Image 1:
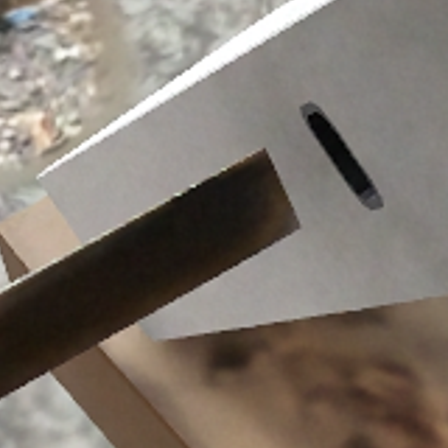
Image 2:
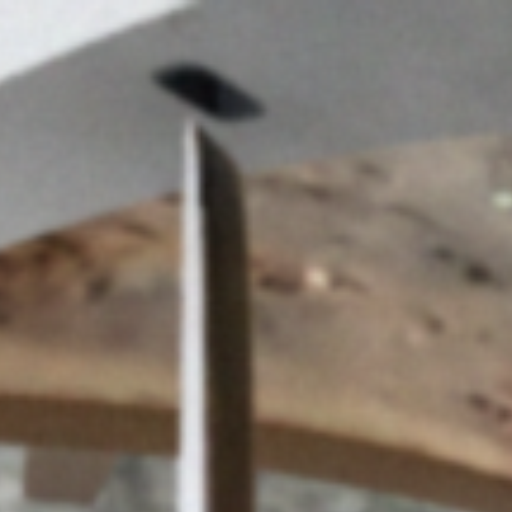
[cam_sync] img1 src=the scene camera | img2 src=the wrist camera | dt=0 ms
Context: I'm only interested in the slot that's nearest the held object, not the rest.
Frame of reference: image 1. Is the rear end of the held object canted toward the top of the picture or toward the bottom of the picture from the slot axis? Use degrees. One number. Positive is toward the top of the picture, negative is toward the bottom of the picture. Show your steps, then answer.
Leading end at [282, 187]
20 mm back along its center line: [115, 279]
If it were straight, that would be at [124, 303]
The difference has a component of 24.1 px toward the top of the picture
At about 10.46 px/mm, that's 24.1 / 10.46 = 2.3 mm
Its rear end leans asin(2.3 / 20) = 7° that way, so its leading end points toward the bottom of the picture
=> +7

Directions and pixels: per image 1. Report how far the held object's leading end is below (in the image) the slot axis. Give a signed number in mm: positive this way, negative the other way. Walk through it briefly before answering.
Leading end at [282, 187], slot at [341, 156]
Gap along the axis ≈ 7.5 mm
Pushed straight in, it lands at [339, 146]
Its miss has a component of 9.5 px toward the top of the picture
Scale that way ≈ 9.98 px/mm
Offset = 9.5 / 9.98 = 1.0 mm
=> -1.0

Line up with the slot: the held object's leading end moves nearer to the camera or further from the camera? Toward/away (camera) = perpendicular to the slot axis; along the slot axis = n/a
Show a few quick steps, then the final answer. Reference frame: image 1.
Image 1: leading end at [282, 187], slot at [341, 156]
Image 2: leading end at [214, 143], slot at [209, 93]
Let g be the gap along the axis, d the offset away from image 1's camera, and s the offset downward in image 1
s ≈ -1.0 mm
In image 1 it looks 6.5 mm out along the axis: 0.93 g + 0.37 d = 6.5
In image 2 it looks 0.3 mm across the axis (right is positive): -0.75 d + 0.66 s = 0.3
Solving: g = 7.5 mm, d = -1.3 mm
=> Further

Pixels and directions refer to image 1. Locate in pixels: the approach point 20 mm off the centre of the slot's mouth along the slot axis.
[187, 269]

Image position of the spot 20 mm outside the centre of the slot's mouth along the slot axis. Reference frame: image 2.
[214, 255]

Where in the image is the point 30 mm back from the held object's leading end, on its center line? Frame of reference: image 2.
[218, 396]

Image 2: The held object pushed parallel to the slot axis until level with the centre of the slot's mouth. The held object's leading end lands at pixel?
[212, 86]
